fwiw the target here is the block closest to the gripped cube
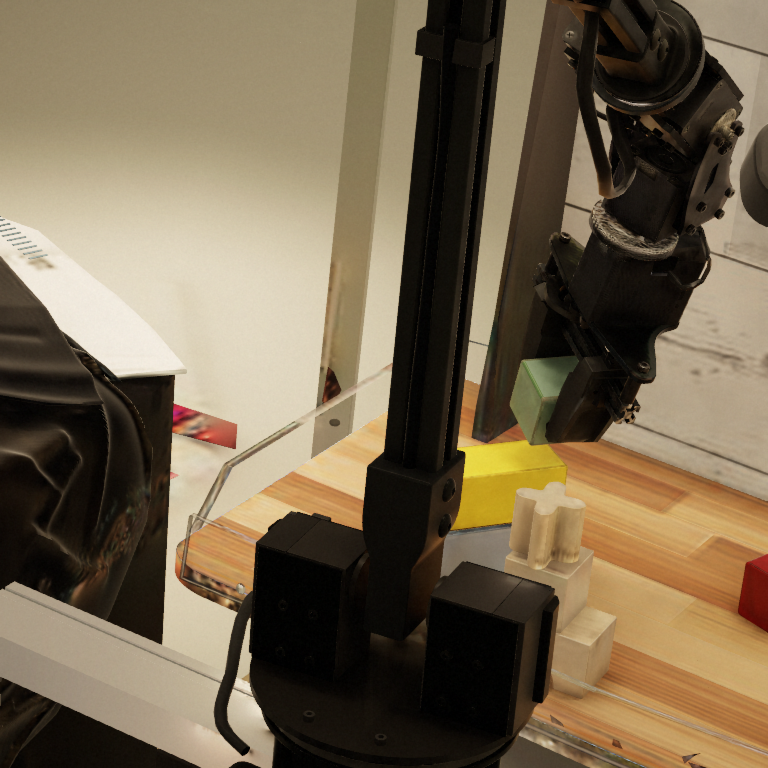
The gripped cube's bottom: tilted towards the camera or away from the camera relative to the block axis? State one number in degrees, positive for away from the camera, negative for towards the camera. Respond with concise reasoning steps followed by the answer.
Bottom at (547, 423)
20 mm back along its center line: (557, 391)
If it were straight, that would be at (553, 385)
The difference has a component of 4.4 px towards the camera
At about 0.99 px/mm, that's 4.4 / 0.99 = 4.4 mm
Its top leans asin(4.4 / 20) = 13° that way, so its bottom points away from the camera
Answer: +13

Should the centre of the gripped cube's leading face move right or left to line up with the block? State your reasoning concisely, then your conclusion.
Bottom at (547, 423), block at (497, 457)
Gap along the axis ≈ 21.2 mm
Pushed straight on, it lands at (542, 464)
Its miss has a component of 45.1 px right
Scale that way ≈ 2.16 px/mm
Offset = 45.1 / 2.16 = 20.9 mm
Answer: left

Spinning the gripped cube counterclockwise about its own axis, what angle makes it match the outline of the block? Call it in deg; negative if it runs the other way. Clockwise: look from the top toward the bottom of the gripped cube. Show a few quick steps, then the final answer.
Across its bottom, its midline runs from (518, 426) to (576, 421)
Matched to the block, that would run from (519, 427) to (576, 420)
So it's rolled about 2° clockwise
Answer: +2

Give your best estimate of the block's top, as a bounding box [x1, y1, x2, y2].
[426, 436, 569, 480]

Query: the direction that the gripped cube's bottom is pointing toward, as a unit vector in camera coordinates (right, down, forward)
[-0.17, 0.74, 0.64]
